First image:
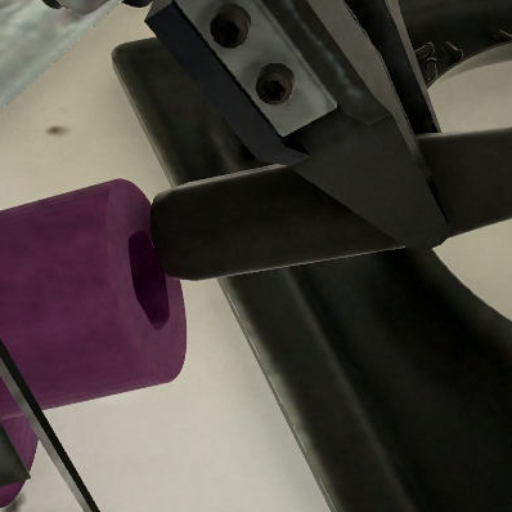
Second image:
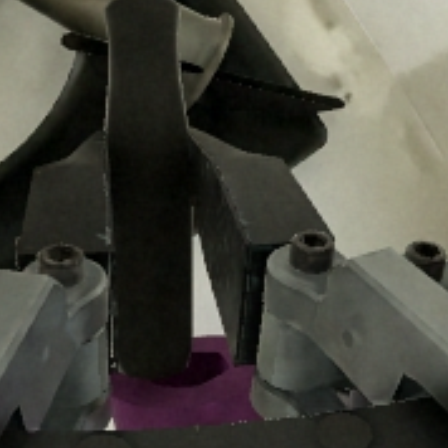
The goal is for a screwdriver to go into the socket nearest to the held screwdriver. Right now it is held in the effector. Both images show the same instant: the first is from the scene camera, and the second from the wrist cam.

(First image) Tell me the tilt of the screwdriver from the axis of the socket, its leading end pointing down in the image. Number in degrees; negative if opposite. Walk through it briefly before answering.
Leading end at (162, 237)
50 mm back along its center line: (428, 187)
If it were straight, that would be at (427, 169)
The difference has a component of 18.6 px down in the image
At about 5.84 px/mm, that's 18.6 / 5.84 = 3.2 mm
Its back end leans asin(3.2 / 50) = 4° that way, so its leading end points up in the image
=> -4
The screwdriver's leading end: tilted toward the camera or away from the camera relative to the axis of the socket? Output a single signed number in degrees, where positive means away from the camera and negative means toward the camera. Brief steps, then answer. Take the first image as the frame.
If it were straight, the screwdriver would be seen about 73° from end-on
It's seen about 66° from end-on
Its back end leans 73 - 66 = 7° toward the camera, so its leading end points away from the camera
=> 7
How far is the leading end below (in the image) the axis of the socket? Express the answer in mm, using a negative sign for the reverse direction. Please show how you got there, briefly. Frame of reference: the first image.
Leading end at (162, 237), socket at (149, 279)
Gap along the axis ≈ 2.9 mm
Pushed straight in, it lands at (148, 240)
Its miss has a component of 38.0 px up in the image
Scale that way ≈ 5.44 px/mm
Offset = 38.0 / 5.44 = 7.0 mm
=> -7.0
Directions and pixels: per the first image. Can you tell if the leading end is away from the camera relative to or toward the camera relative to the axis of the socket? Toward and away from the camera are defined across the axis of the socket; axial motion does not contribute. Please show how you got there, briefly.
The first image: leading end at (162, 237), socket at (149, 279)
The second image: leading end at (151, 368), socket at (187, 368)
Let g be the gap along the axis, d the offset away from the first image's camera, and s the offset downward in the first image
s ≈ -7.0 mm
In the first image it looks 4.3 mm out along the axis: 0.95 g + 0.32 d + 0.01 s = 4.3
In the second image it looks -8.0 mm across the axis (right is positive): -0.86 d + 0.52 s = -8.0
Solving: g = 2.9 mm, d = 5.1 mm
=> Away
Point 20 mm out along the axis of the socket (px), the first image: (253, 253)
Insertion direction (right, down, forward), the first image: [-0.95, 0.22, 0.22]
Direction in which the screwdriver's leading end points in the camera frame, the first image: [-0.93, 0.14, 0.33]
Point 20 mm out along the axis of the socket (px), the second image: (175, 287)
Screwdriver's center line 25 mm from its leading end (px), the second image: (149, 262)
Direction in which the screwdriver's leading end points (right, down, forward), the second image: [0.03, 1.00, 0.06]
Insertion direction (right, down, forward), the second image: [0.17, 0.98, 0.04]
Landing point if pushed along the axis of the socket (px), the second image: (153, 380)
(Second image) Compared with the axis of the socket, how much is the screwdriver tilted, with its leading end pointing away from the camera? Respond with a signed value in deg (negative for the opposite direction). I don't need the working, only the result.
1
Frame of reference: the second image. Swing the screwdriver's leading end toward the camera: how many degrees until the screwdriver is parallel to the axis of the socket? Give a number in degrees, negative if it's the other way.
1
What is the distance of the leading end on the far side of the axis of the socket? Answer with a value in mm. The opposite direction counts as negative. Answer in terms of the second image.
-3.1
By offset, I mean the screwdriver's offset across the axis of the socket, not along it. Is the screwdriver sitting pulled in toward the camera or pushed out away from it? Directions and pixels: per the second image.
Pulled in toward the camera, 3.1 mm.
